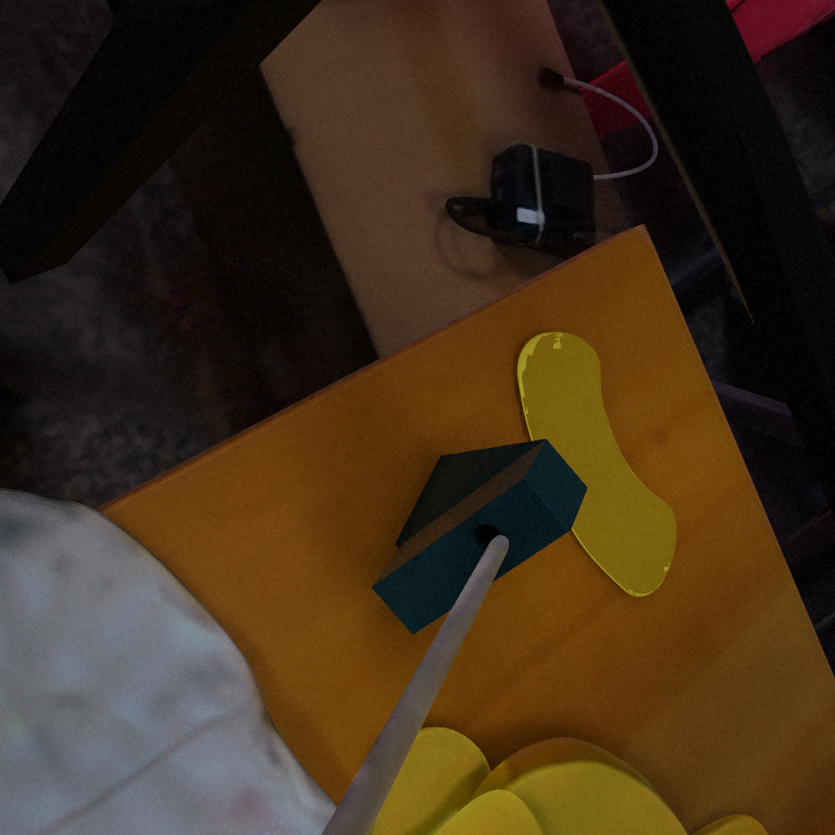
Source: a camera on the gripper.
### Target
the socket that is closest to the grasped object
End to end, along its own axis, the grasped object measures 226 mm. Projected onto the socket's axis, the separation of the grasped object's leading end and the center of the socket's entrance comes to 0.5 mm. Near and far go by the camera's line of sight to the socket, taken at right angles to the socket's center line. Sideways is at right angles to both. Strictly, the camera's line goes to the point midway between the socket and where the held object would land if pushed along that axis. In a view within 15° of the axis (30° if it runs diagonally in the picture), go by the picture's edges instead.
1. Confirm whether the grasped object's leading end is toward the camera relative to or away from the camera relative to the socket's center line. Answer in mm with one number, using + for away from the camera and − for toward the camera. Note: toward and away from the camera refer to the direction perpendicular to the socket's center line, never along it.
-2

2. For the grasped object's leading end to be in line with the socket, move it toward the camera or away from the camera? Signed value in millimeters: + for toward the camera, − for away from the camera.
-2

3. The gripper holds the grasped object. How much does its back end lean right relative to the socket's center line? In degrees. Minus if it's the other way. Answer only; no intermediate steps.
0.0

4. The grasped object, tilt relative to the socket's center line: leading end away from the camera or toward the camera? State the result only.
toward

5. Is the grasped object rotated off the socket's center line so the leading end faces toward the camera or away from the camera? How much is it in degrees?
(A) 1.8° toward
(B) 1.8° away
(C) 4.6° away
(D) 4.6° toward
D

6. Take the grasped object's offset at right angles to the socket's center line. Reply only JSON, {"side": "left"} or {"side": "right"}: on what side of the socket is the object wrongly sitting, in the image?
{"side": "right"}

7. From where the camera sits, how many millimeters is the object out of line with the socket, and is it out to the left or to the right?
4 mm, to the right

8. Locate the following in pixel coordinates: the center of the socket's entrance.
(487, 537)

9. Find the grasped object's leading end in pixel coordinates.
(502, 540)

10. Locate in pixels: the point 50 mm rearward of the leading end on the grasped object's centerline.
(439, 657)

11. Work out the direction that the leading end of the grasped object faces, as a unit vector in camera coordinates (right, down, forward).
[0.34, -0.40, 0.85]

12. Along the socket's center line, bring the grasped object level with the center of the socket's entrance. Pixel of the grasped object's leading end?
(503, 539)
